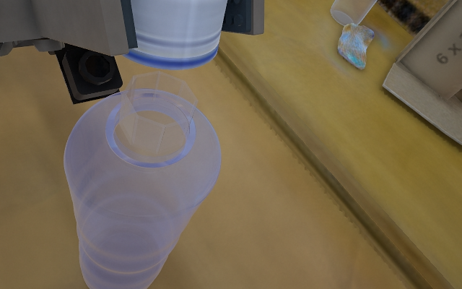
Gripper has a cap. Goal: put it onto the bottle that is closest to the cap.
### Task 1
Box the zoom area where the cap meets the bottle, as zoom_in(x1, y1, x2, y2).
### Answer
zoom_in(70, 0, 260, 190)
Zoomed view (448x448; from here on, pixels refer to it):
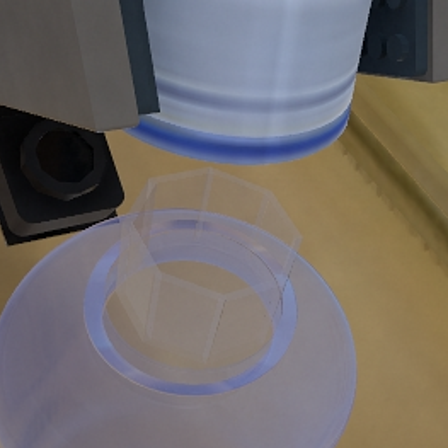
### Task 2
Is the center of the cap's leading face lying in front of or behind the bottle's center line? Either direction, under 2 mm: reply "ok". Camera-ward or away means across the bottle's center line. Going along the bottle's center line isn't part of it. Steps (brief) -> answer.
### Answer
Leading end at (221, 91), bottle at (217, 230)
Gap along the axis ≈ 26.1 mm
Pushed straight on, it lands at (193, 225)
Its miss has a component of 0.9 px toward the viewer
Scale that way ≈ 4.63 px/mm
Offset = 0.9 / 4.63 = 0.2 mm
So: ok
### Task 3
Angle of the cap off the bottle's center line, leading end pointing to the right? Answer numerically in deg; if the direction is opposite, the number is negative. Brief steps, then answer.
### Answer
Leading end at (221, 91)
10 mm back along its center line: (227, 16)
If it were straight, that would be at (235, 25)
The difference has a component of 9.4 px to the left
At about 8.6 px/mm, that's 9.4 / 8.6 = 1.1 mm
Its upper end leans asin(1.1 / 10) = 6° that way, so its leading end points to the right
So: 6
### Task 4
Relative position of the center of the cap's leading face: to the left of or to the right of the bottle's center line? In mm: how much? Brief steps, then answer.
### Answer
Leading end at (221, 91), bottle at (217, 230)
Gap along the axis ≈ 26.1 mm
Pushed straight on, it lands at (193, 225)
Its miss has a component of 24.2 px to the left
Scale that way ≈ 6.51 px/mm
Offset = 24.2 / 6.51 = 3.7 mm
So: left, 3.7 mm
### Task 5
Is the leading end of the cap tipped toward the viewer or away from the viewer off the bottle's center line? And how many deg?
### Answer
toward, 8°
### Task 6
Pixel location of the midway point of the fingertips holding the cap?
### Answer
(288, 2)
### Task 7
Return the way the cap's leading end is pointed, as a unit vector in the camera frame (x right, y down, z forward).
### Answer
[-0.23, 0.68, 0.69]
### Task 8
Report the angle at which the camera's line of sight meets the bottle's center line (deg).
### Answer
43°
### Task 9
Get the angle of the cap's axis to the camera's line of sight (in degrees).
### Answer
61°
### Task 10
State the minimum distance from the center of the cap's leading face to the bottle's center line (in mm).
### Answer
3.7 mm
